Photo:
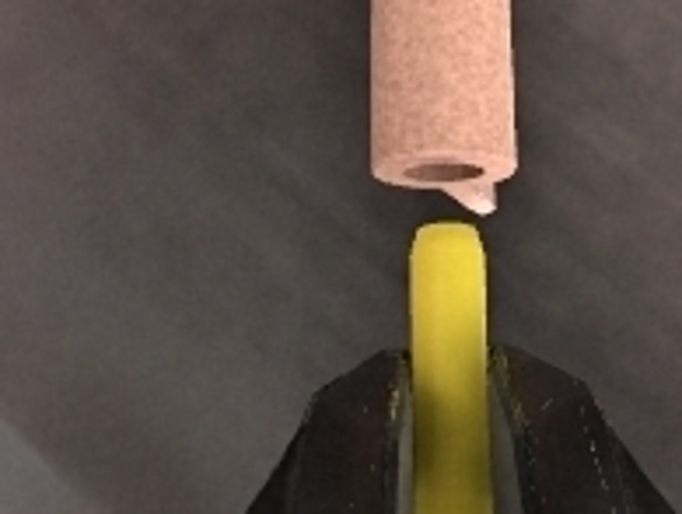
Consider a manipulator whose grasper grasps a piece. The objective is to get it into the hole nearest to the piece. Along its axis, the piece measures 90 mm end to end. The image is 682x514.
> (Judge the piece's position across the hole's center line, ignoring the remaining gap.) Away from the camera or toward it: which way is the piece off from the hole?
away
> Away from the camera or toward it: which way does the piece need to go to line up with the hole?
toward
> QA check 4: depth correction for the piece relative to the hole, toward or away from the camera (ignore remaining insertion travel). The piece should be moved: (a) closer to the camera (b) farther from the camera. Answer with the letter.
a
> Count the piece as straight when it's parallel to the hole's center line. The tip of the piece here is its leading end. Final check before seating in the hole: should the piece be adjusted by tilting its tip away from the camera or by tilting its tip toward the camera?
It should be adjusted by tilting its tip 4.7° toward the camera.
